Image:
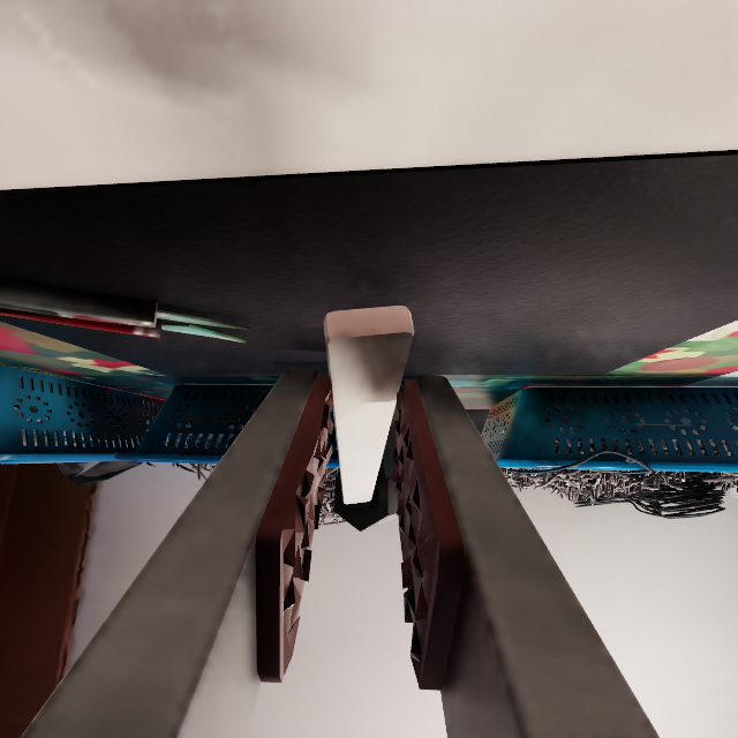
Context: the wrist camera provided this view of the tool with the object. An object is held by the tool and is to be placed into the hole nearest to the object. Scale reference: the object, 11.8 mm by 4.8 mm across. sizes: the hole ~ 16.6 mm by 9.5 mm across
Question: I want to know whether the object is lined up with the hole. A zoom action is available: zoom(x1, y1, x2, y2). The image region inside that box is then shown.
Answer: zoom(280, 440, 410, 570)
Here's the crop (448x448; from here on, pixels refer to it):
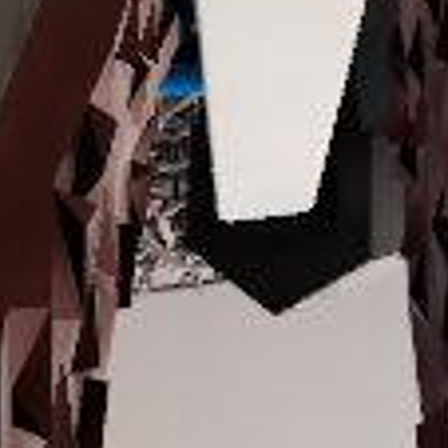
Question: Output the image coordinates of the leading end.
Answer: (264, 197)
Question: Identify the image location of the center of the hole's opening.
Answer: (276, 193)
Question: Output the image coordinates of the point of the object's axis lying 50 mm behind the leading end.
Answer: (270, 104)
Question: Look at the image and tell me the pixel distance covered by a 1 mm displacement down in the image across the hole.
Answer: 8.4
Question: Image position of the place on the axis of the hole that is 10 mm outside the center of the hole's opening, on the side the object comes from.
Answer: (241, 199)
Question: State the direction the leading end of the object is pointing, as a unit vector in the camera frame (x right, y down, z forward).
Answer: [-0.04, 0.45, 0.89]
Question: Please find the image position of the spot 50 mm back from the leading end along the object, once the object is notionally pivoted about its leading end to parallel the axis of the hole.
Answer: (32, 241)
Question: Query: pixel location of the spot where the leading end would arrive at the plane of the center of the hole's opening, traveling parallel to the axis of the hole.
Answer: (279, 194)
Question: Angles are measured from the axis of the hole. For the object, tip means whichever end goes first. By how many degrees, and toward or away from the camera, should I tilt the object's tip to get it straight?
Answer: 28 degrees, toward the camera.
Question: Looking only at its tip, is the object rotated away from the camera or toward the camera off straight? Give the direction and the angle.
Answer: Away from the camera, 28°
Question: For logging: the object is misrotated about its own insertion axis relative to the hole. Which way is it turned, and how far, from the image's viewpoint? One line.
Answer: counterclockwise 11 degrees
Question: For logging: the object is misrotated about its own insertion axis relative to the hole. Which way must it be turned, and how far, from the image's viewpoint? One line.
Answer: clockwise 11 degrees
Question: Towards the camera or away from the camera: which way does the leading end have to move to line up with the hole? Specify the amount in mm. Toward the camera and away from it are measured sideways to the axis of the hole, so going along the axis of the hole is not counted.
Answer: Away, 0.4 mm
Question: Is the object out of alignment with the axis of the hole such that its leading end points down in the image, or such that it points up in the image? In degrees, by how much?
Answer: Down, 9 deg
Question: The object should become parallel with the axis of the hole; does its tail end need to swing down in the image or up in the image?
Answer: Down
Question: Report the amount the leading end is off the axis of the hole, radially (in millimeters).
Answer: 0.4 mm
